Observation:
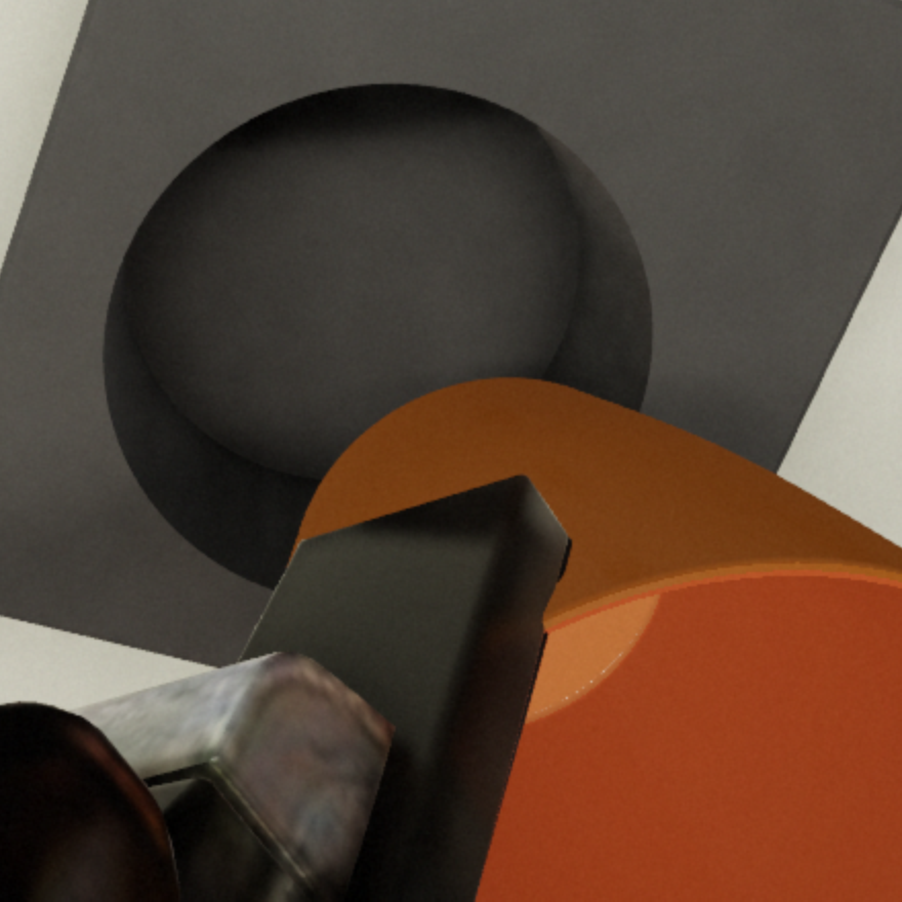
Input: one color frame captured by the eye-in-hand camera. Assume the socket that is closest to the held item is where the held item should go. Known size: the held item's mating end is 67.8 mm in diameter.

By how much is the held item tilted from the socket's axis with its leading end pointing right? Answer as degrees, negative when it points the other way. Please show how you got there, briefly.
Leading end at (489, 560)
50 mm back along its center line: (600, 792)
If it were straight, that would be at (583, 808)
The difference has a component of 21.2 px right
At about 10.34 px/mm, that's 21.2 / 10.34 = 2.1 mm
Its tail end leans asin(2.1 / 50) = 2° that way, so its leading end points left
So: -2
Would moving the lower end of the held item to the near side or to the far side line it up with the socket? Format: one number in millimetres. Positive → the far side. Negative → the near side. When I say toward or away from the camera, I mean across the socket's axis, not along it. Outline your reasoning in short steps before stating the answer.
Leading end at (489, 560), socket at (388, 360)
Gap along the axis ≈ 3.5 mm
Pushed straight in, it lands at (484, 548)
Its miss has a component of 209.1 px to the far side
Scale that way ≈ 6.99 px/mm
Offset = 209.1 / 6.99 = 29.9 mm
So: -29.9
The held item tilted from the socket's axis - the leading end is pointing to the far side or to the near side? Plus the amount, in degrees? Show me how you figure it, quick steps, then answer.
Leading end at (489, 560)
50 mm back along its center line: (600, 792)
If it were straight, that would be at (583, 808)
The difference has a component of 7.7 px to the near side
At about 8.32 px/mm, that's 7.7 / 8.32 = 0.9 mm
Its tail end leans asin(0.9 / 50) = 1° that way, so its leading end points to the far side
So: far side, 1 deg
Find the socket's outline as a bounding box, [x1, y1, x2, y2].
[103, 85, 652, 605]
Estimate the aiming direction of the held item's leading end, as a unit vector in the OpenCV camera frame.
[-0.22, -0.28, 0.93]
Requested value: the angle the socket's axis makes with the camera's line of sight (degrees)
21 deg
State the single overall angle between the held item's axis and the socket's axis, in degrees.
3 deg
